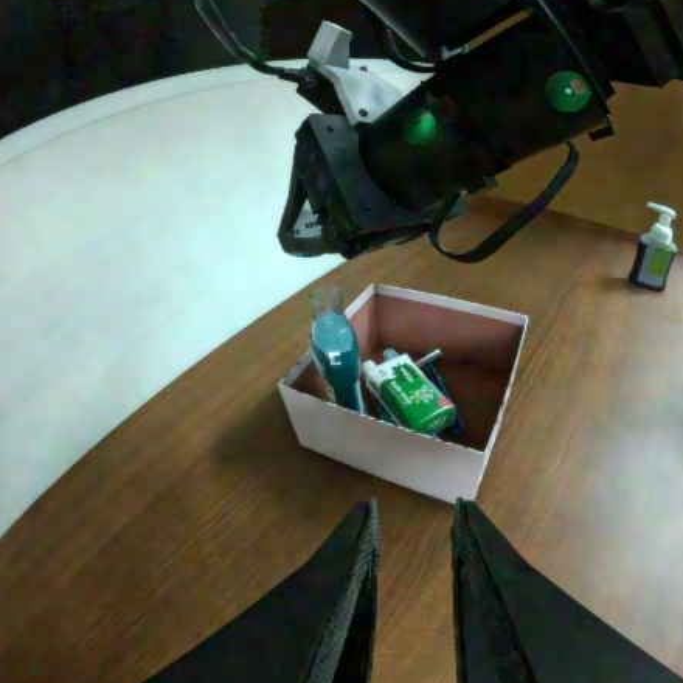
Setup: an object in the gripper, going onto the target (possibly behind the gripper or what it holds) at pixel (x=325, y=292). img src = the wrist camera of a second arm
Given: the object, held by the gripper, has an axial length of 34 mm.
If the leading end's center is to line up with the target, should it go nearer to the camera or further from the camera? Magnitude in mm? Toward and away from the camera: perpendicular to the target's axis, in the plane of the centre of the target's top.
Can't tell exactly from this view: somewhere between 1.0 mm further and 12.0 mm further. A closer look or another angle would help.
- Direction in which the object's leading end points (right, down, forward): [-0.13, 0.83, 0.54]
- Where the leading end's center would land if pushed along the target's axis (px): (314, 296)
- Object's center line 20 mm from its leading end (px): (306, 224)
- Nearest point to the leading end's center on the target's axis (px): (318, 247)

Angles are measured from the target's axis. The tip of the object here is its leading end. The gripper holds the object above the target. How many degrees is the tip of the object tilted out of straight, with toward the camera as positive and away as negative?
+5°

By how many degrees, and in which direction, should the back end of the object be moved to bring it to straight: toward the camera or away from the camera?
5°, toward the camera
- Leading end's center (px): (305, 250)
